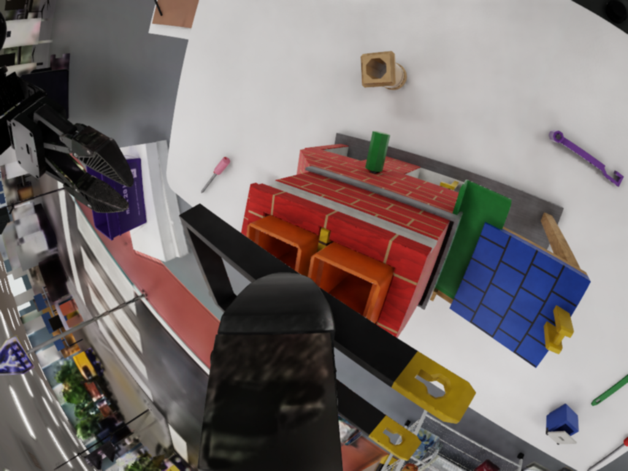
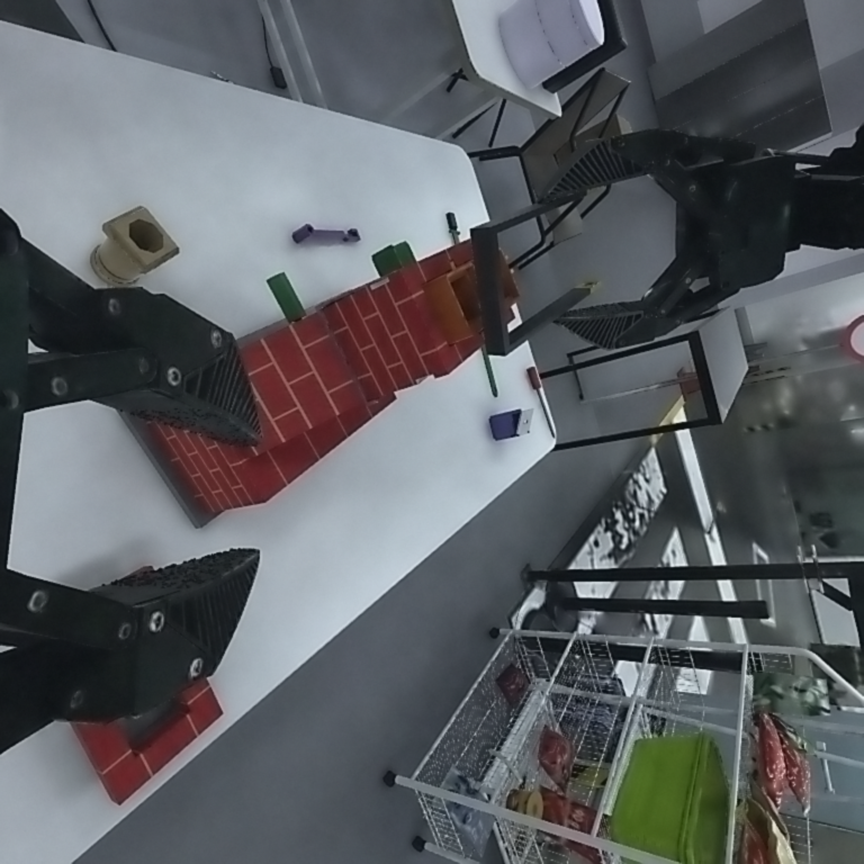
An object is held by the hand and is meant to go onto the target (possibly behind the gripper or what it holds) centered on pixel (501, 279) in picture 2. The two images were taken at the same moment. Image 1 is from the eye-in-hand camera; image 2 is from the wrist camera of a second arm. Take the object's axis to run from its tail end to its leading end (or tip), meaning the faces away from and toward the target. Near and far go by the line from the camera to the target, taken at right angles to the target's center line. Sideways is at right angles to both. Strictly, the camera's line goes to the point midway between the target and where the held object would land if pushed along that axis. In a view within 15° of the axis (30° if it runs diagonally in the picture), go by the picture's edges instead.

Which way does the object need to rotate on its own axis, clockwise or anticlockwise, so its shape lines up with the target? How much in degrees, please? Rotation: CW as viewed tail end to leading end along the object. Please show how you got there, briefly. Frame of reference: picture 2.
Across its leading end, its midline runs from x=533, y=203 to x=542, y=315
Matched to the target, that would run from x=533, y=203 to x=542, y=315
So it's rolled about 0°
Final answer: 0°

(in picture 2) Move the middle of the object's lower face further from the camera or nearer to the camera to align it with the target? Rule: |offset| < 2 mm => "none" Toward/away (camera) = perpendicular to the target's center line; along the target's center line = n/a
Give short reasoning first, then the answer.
Picture 2: leading end at x=538, y=262, target at x=501, y=279
Picture 1: leading end at x=305, y=326, target at x=337, y=298
Let g be the gap along the axis, d the offset away from picture 2's camera, and s the offset downward in picture 2
s ≈ -0.4 mm
In picture 2 it looks 27.3 mm out along the axis: 0.9 g + 0.43 d = 27.3
In picture 1 it looks -0.6 mm across the axis (down is positive): 0.93 d + 0.38 s = -0.6
Solving: g = 30.6 mm, d = -0.5 mm
Final answer: none

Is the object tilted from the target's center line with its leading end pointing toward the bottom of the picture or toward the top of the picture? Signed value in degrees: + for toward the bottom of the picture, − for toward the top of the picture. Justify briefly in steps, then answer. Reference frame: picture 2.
Leading end at x=538, y=262
10 mm back along its center line: x=551, y=262
If it were straight, that would be at x=551, y=256
The difference has a component of 4.8 px toward the bottom of the picture
At about 1.5 px/mm, that's 4.8 / 1.5 = 3.2 mm
Its tail end leans asin(3.2 / 10) = 19° that way, so its leading end points toward the top of the picture
Final answer: -19
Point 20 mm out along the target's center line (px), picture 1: x=318, y=316
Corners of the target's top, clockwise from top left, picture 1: x=311, y=250, x=382, y=283, x=362, y=343, x=301, y=310
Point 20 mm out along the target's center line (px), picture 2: x=525, y=268
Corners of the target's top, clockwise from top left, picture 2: x=478, y=257, x=501, y=245, x=522, y=298, x=501, y=314
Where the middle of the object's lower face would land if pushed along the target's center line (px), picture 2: x=501, y=278
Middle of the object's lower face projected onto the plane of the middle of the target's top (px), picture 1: x=337, y=298
